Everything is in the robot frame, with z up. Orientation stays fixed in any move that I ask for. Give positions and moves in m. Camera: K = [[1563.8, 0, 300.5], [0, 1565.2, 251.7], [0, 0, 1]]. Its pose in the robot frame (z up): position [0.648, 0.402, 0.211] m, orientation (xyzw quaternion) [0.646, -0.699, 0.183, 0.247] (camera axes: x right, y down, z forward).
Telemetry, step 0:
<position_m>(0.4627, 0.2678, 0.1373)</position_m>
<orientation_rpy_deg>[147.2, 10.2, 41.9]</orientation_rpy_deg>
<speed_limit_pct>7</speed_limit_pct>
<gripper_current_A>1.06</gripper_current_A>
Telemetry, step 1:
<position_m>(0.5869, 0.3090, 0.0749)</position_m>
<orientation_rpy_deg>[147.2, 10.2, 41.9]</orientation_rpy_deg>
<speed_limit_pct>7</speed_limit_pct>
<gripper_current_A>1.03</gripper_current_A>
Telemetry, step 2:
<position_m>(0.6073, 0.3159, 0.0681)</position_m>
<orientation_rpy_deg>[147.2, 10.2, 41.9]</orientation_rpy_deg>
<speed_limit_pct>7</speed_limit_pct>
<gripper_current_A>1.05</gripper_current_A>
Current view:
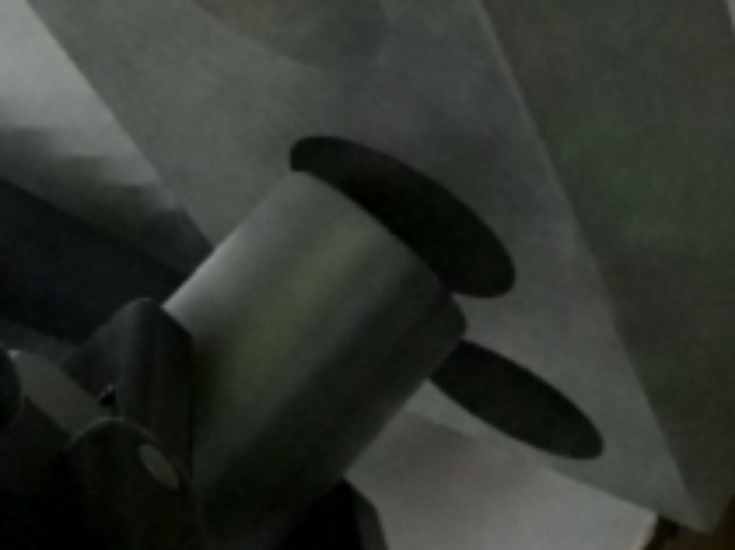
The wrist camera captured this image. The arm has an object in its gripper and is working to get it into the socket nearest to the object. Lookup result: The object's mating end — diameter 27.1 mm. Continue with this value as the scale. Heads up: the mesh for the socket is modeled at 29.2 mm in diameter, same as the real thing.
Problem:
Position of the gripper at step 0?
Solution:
(0.4627, 0.2678, 0.1373)
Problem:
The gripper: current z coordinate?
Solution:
0.0681
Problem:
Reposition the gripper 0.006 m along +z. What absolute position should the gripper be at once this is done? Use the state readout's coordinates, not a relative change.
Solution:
(0.6073, 0.3159, 0.0741)
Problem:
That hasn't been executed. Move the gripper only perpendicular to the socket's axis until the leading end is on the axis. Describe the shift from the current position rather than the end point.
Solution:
(0.0006, 0.0006, 0.0013)
